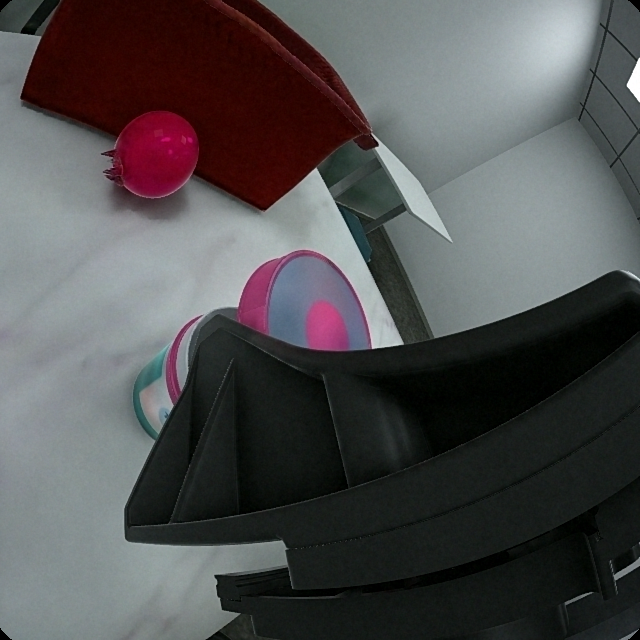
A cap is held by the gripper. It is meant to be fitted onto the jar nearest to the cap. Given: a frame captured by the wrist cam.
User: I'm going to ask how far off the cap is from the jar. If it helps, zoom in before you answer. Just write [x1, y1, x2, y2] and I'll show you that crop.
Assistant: [110, 220, 410, 520]
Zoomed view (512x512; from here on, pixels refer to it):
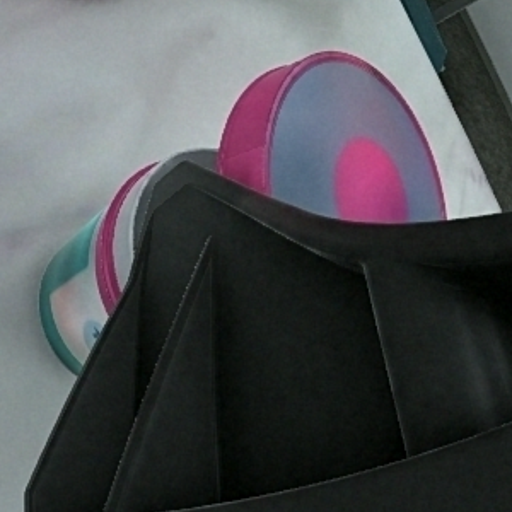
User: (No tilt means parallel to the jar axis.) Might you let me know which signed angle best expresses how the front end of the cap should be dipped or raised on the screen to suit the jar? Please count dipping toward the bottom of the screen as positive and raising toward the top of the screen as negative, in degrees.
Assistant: +9.7°
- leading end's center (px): (333, 208)
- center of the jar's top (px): (235, 253)
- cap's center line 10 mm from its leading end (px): (366, 200)
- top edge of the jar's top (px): (187, 147)
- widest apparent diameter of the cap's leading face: 299 px
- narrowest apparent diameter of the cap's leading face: 189 px
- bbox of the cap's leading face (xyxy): [214, 65, 411, 358]
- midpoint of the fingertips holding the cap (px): (278, 229)
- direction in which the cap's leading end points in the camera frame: [-0.80, 0.22, 0.56]
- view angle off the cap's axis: 52.5°
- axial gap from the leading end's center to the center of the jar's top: 39 mm
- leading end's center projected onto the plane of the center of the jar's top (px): (237, 253)
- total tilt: 9.7°
